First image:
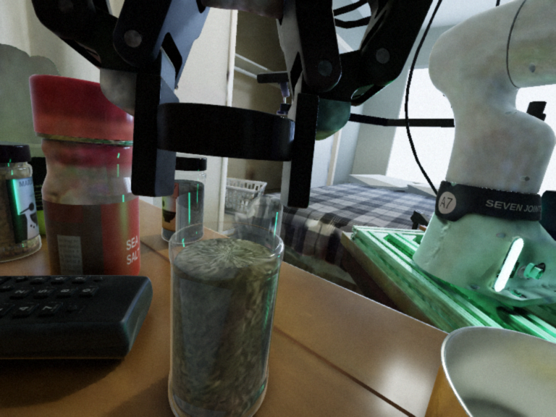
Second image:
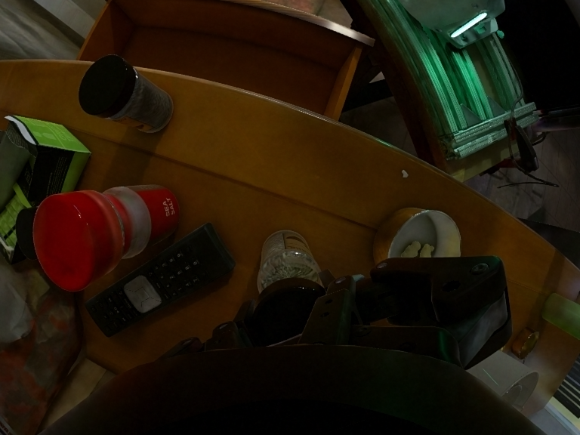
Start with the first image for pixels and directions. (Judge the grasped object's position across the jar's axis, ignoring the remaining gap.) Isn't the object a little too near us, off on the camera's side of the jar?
Yes

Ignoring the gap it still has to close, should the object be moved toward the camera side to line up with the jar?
No

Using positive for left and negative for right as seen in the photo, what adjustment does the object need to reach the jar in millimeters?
-2.4 mm

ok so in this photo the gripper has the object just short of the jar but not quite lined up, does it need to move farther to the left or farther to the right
farther to the right

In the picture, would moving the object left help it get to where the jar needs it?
No
